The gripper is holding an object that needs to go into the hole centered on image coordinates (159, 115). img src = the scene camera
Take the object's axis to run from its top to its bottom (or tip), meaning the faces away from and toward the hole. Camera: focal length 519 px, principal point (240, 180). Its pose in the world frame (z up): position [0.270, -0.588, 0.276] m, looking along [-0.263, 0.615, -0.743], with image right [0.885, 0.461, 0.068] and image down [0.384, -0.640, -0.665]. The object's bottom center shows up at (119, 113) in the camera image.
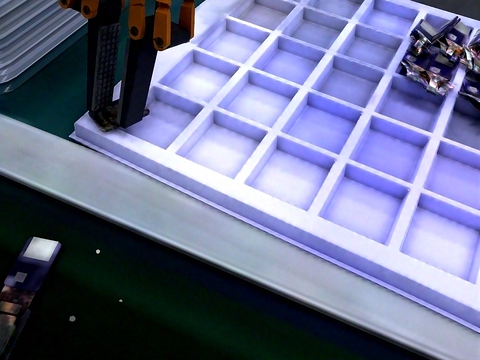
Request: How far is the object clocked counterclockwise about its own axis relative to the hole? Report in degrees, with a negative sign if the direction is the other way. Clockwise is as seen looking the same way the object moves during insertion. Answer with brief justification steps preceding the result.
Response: Across its bottom, its midline runs from (94, 123) to (143, 103)
Matched to the hole, that would run from (102, 129) to (135, 98)
So it's rolled about 26° clockwise
Final answer: -26
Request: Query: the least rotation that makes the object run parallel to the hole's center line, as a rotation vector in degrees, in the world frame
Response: [-1, -1, 0]
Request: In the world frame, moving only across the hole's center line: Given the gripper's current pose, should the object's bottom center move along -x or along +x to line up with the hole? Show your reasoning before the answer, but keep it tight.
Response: Move right ≈ 28.9 mm, along [0.78, 0.62, 0.00]
Move to the far side ≈ -3.5 mm, along [-0.62, 0.78, 0.00]
x: 28.9 × 0.78 + -3.5 × -0.62 = 24.7 mm
Final answer: +x
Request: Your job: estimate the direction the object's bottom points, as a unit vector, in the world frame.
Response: [-0.01, 0.02, -1.00]
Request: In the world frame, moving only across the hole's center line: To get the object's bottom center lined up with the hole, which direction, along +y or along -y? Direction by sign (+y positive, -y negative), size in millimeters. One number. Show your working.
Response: Move right ≈ 28.9 mm, along [0.78, 0.62, 0.00]
Move to the far side ≈ -3.5 mm, along [-0.62, 0.78, 0.00]
y: 28.9 × 0.62 + -3.5 × 0.78 = 15.2 mm
Final answer: 15.2
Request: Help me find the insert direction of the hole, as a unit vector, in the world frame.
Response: [0.00, 0.00, -1.00]
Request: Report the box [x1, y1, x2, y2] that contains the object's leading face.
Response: [86, 94, 151, 133]
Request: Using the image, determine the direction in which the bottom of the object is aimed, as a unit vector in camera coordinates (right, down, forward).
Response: [-0.07, 0.65, 0.76]
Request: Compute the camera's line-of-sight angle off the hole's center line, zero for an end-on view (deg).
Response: 49 degrees
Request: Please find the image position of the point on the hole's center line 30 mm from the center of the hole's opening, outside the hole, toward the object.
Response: (157, 83)
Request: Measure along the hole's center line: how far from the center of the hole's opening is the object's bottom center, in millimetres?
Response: 2.1 mm
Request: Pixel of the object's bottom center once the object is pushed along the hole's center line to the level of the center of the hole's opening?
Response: (119, 115)
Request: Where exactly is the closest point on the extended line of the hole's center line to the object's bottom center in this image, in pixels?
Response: (159, 113)
